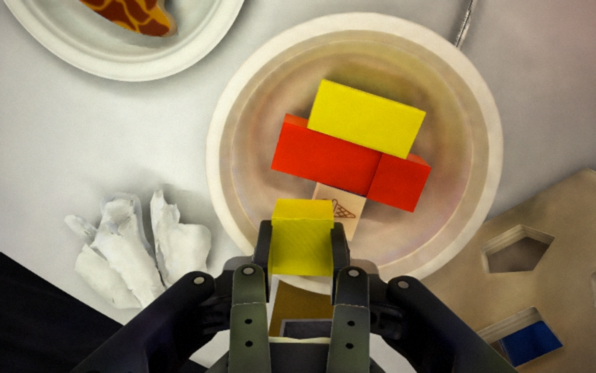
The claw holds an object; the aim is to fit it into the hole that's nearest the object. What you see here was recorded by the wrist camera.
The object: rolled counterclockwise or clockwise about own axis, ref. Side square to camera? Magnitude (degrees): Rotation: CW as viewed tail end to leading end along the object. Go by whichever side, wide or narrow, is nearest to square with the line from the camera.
1.5° clockwise
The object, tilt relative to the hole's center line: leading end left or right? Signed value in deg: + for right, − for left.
-5.3
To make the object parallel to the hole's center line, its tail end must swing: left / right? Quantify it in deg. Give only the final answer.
5.3° left
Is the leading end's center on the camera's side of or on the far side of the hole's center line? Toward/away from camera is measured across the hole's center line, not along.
camera's side
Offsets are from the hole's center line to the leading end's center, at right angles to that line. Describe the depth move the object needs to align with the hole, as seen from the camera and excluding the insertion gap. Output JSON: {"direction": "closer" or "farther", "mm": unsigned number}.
{"direction": "farther", "mm": 4.1}
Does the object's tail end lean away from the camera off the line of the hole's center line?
yes
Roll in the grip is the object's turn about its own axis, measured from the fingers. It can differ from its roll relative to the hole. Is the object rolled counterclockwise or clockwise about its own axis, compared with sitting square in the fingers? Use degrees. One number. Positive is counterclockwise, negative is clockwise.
-1.5
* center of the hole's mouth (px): (309, 339)
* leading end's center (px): (302, 261)
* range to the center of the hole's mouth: 25.1 cm
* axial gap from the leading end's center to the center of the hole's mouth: 55.1 mm
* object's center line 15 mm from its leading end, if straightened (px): (300, 236)
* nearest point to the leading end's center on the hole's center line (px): (302, 257)
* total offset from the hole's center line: 4.1 mm
